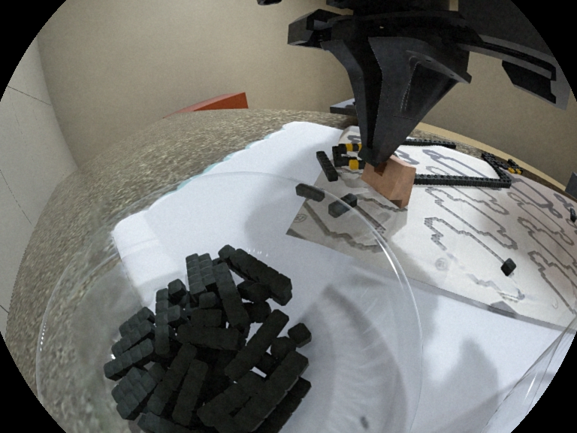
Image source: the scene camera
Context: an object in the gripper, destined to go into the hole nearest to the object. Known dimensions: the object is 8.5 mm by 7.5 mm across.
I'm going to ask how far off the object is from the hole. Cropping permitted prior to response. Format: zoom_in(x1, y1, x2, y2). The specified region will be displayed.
zoom_in(330, 120, 430, 220)
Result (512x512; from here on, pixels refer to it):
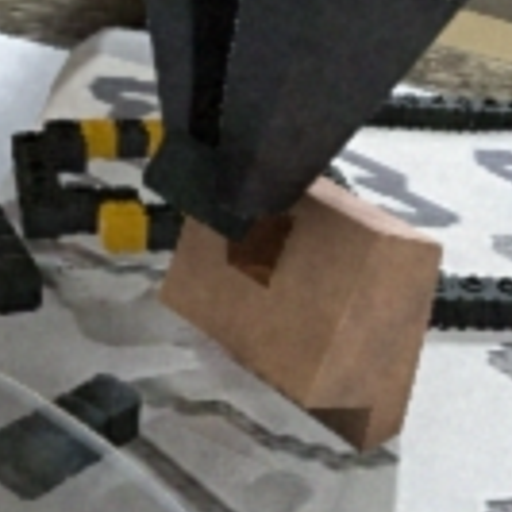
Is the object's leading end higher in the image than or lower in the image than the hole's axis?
higher
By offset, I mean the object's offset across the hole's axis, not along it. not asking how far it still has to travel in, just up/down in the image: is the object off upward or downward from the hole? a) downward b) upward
b
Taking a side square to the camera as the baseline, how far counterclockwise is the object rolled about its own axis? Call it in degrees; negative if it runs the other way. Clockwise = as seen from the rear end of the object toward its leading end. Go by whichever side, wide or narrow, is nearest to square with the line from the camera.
-1
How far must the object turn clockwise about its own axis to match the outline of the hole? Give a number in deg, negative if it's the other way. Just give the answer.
-3
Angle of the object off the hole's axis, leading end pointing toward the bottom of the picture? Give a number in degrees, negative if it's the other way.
15
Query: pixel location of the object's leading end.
(238, 206)
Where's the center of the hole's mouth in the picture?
(256, 238)
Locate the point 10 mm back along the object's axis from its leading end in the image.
(195, 179)
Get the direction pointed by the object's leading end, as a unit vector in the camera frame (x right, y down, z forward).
[0.82, 0.16, 0.55]
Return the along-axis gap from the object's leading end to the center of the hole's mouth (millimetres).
2.3 mm
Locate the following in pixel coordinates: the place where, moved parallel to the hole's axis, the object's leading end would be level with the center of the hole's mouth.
(249, 208)
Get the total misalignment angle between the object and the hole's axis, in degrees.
15 deg
